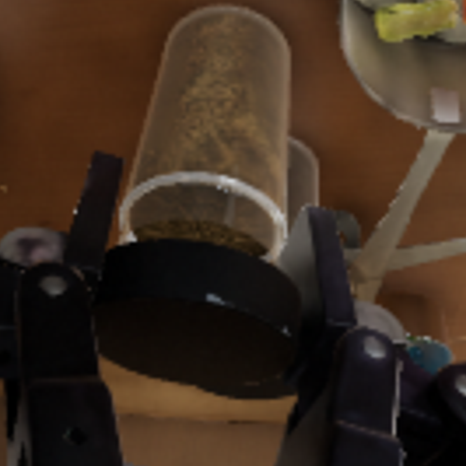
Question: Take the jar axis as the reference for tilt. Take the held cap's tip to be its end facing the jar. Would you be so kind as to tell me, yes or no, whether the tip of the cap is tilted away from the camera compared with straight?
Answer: No

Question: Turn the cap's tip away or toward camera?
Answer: away

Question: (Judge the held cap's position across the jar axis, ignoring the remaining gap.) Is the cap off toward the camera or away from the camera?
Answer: toward the camera

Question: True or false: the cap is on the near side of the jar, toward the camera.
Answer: True
